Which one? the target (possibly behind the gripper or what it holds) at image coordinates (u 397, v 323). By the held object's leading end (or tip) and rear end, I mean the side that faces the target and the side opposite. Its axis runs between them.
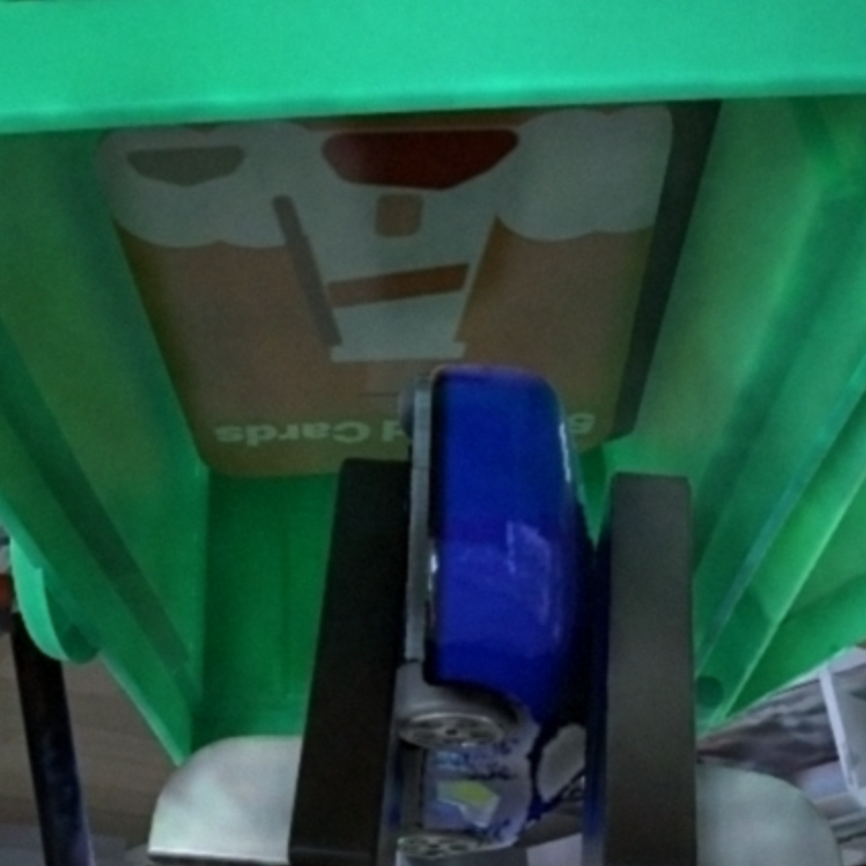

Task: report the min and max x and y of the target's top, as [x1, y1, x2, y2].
[75, 83, 686, 483]

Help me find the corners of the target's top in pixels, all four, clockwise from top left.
[75, 123], [686, 83], [607, 454], [205, 483]

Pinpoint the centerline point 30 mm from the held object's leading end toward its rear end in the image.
[463, 767]

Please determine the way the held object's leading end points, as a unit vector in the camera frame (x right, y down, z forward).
[0.03, -0.85, 0.52]

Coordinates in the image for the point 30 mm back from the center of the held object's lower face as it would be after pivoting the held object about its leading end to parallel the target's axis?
[493, 767]

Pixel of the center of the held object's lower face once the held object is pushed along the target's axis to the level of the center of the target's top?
[449, 332]

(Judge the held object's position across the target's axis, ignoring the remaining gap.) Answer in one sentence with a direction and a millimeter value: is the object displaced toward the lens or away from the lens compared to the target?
It is displaced 2.8 mm away from the lens.

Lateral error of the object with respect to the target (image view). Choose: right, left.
Right

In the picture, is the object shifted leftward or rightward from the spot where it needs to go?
It's shifted rightward.

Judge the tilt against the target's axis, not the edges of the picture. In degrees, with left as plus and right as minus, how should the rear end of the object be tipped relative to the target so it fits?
-6°

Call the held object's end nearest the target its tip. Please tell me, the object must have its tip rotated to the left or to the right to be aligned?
To the left.
